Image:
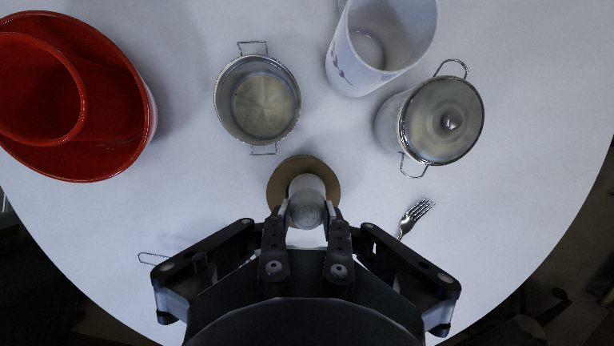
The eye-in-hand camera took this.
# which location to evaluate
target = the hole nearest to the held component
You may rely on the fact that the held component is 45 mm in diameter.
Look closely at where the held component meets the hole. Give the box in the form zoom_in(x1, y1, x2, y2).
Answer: zoom_in(240, 140, 340, 240)
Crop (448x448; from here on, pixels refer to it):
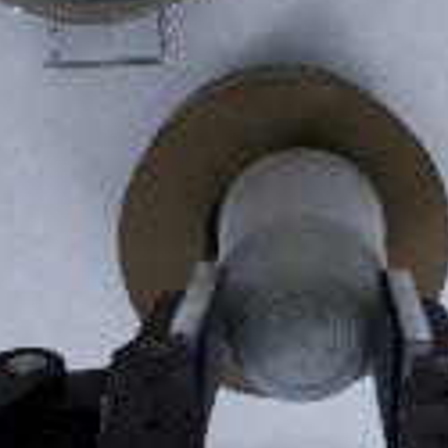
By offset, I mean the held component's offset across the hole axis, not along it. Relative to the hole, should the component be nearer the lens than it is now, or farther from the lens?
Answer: Farther
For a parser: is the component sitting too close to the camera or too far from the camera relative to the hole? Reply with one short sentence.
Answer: It is too close to the camera.
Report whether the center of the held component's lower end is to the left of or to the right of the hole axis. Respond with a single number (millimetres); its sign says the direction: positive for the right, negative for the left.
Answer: 4.7
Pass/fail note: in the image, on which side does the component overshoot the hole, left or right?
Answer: Right
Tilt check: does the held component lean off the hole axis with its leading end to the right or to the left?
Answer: right
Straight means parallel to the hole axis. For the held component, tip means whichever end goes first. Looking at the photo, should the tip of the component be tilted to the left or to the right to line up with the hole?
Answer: To the left.
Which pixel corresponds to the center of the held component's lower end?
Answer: (301, 227)
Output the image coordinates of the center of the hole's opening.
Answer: (287, 245)
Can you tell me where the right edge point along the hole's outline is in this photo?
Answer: (370, 231)
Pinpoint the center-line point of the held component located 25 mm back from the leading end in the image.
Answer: (301, 259)
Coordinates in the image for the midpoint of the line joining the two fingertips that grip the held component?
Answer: (301, 304)
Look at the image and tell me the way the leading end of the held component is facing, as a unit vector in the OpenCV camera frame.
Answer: [0.00, -0.22, 0.98]
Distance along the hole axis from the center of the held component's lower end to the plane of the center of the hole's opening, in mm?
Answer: Unclear at this size: about 3 to 27 mm. A closer look would settle it.
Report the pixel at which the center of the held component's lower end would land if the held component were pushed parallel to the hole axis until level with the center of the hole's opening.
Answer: (299, 217)
